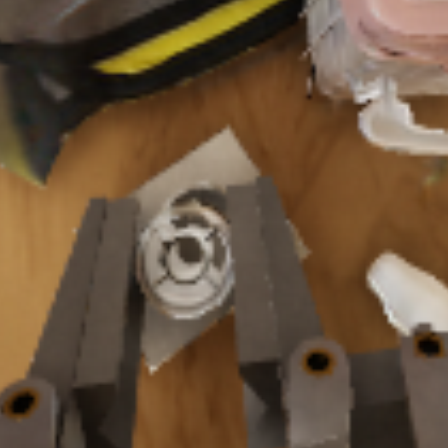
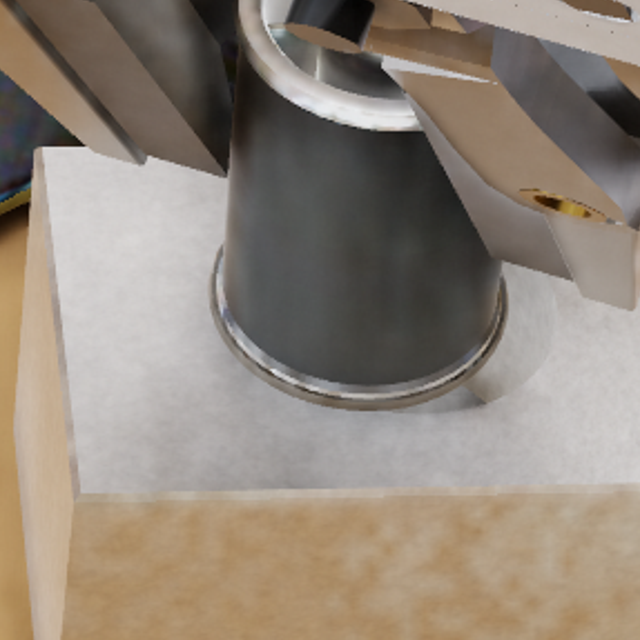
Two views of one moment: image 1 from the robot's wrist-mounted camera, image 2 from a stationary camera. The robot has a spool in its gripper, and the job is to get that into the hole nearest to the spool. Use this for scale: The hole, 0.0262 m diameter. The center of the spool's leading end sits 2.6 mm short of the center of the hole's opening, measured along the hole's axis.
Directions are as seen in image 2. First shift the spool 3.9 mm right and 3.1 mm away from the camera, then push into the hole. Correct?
Not yet. Swing the spool's tail end 3.4° away from the camera, pivoting on its leading end. Then make that move, and slide it straight in.

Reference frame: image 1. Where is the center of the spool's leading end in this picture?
[192, 247]

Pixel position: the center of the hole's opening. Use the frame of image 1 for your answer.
[202, 231]

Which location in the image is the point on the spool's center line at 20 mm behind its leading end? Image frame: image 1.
[188, 254]

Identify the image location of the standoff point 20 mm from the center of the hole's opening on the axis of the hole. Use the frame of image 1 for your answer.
[200, 231]

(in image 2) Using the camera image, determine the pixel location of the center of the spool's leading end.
[358, 298]

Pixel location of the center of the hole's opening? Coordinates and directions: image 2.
[404, 302]

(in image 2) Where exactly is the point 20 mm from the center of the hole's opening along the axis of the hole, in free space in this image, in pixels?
[433, 127]

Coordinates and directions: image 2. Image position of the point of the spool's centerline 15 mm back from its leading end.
[371, 173]

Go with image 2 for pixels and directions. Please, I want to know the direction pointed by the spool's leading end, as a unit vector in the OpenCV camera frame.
[-0.05, 0.68, 0.74]

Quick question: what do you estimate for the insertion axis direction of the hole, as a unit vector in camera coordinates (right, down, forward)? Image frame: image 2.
[-0.09, 0.71, 0.70]

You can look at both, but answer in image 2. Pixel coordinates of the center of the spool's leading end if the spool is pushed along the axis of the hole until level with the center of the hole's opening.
[354, 320]

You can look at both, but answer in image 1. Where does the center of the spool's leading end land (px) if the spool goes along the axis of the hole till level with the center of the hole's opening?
[192, 247]
